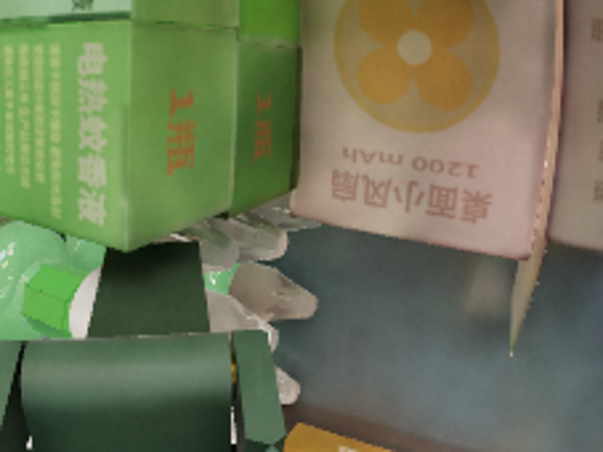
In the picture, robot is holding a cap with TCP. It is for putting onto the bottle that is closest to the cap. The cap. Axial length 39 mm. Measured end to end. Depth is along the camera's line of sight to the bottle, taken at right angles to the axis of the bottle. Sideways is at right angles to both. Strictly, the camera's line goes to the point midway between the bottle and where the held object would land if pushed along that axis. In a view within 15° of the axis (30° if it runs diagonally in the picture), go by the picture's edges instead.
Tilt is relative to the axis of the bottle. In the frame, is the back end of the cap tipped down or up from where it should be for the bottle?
down
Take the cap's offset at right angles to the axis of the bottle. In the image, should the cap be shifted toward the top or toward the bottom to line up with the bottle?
Toward the bottom
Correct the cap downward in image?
Yes
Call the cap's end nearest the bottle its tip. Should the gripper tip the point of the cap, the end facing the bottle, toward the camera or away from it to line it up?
Toward the camera
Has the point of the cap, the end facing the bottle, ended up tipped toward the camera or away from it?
Away from it
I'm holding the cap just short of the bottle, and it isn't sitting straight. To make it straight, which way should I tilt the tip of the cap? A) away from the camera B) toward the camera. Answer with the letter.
B
